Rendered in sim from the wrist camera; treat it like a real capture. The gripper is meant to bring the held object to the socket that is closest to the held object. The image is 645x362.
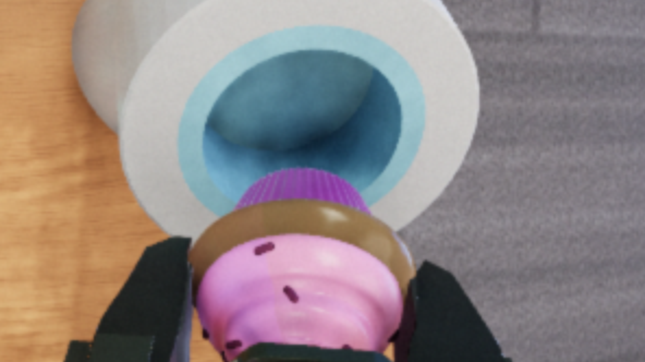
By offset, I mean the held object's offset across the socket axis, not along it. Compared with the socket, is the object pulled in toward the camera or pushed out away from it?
Pushed out

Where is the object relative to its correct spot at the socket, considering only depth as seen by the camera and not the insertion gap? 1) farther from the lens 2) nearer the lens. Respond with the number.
1

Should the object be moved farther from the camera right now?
No

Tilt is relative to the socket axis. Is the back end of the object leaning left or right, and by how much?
Left, 12°

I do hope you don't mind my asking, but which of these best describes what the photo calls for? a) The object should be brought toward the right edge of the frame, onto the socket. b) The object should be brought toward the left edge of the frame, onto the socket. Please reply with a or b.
a

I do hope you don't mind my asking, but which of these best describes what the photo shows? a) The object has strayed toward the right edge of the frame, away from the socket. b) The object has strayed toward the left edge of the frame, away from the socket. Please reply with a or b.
b
